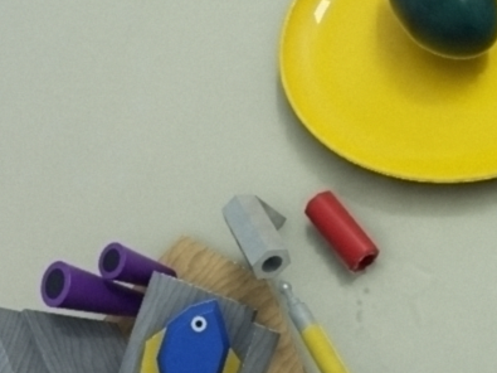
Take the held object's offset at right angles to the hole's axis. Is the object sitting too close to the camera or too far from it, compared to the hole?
Too far
